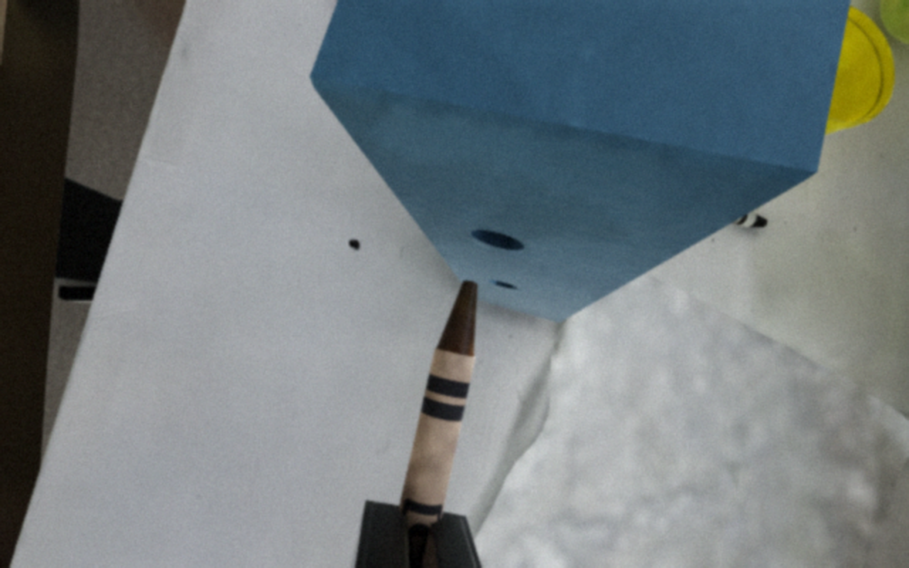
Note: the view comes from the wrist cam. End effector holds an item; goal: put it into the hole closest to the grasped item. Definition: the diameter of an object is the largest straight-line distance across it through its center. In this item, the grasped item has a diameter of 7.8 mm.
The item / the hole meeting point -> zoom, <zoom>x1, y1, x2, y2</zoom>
<zoom>360, 140, 600, 380</zoom>
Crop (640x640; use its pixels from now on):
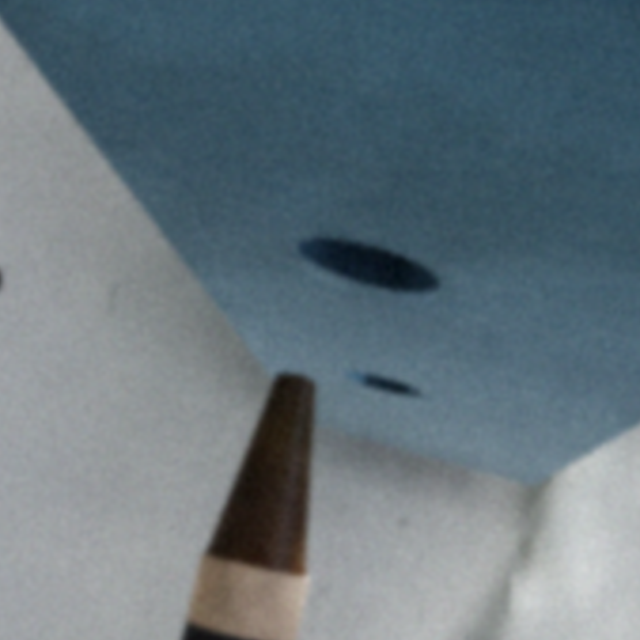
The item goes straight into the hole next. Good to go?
No. Swing the item's back end 4° left, pivoting on its leading end. Shift the item 2.5 mm right and 8.1 mm toward the camera. Then guide it straight in.
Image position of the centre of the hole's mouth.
(367, 266)
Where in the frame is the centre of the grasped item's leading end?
(296, 376)
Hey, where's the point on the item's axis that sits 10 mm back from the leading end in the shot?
(266, 513)
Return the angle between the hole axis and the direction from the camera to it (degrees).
75°
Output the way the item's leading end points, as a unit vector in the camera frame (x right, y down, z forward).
[0.22, -0.97, 0.13]
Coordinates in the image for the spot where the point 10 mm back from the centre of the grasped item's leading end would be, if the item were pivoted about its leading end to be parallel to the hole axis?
(257, 510)
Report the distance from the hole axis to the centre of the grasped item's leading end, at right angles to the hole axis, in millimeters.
8.4 mm
